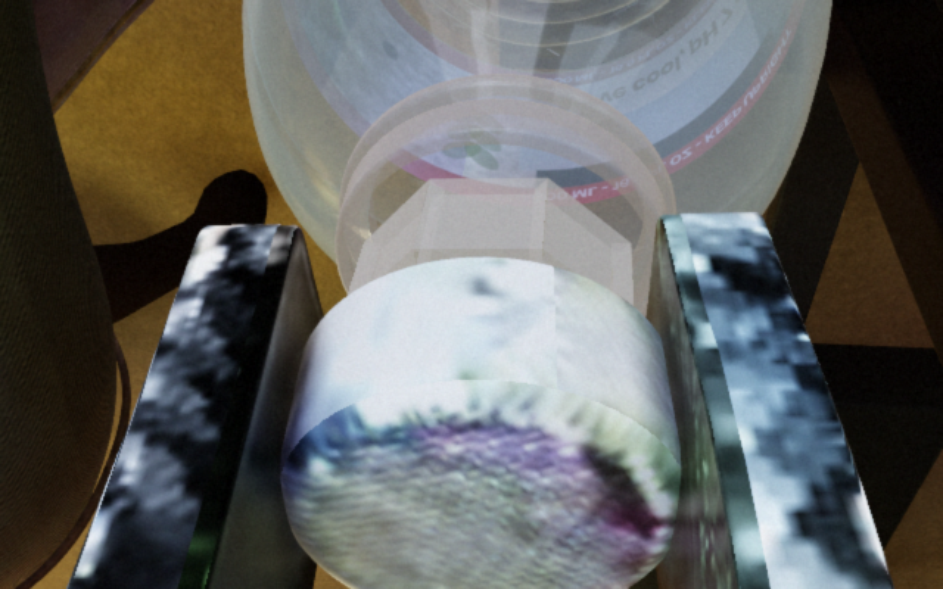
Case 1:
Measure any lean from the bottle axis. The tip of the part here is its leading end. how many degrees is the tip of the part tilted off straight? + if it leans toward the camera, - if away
-1.5°
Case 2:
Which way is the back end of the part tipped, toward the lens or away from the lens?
Toward the lens
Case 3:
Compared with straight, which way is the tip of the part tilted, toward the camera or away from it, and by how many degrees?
Away from the camera, 1.5°
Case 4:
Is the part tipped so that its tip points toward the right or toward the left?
Its tip points toward the left.
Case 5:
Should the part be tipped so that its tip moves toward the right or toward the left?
Its tip should move toward the right.
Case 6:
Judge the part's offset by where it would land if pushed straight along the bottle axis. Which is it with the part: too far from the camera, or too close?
Too far from the camera, 2.6 mm.
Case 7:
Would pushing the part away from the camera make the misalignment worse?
Yes
